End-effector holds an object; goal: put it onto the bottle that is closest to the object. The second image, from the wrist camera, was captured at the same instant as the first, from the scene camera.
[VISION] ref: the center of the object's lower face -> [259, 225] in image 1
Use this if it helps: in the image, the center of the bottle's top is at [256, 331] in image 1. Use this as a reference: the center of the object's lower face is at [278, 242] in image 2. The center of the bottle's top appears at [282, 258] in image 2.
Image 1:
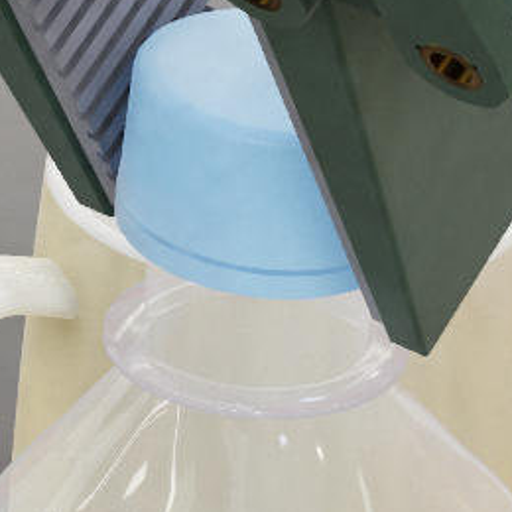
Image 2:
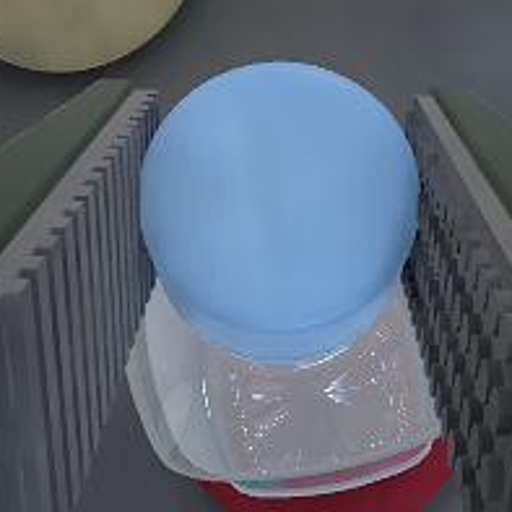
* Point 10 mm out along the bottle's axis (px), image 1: [262, 250]
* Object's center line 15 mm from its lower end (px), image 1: [277, 101]
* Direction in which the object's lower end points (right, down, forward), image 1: [-0.10, 0.86, 0.49]
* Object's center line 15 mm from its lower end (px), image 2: [278, 203]
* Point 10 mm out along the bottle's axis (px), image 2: [276, 237]
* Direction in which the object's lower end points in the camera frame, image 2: [0.03, 0.16, 0.99]
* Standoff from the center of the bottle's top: 13.9 mm
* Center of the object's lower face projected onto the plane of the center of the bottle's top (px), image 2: [286, 270]
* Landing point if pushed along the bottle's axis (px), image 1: [252, 339]

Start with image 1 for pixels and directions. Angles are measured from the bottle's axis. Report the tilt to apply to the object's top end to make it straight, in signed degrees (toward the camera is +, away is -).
-2°

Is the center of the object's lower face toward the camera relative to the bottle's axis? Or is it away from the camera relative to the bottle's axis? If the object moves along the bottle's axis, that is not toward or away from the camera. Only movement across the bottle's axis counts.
Toward

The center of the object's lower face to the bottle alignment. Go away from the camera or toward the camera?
Away

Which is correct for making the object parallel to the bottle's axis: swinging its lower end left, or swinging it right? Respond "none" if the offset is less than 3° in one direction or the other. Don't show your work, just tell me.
Right
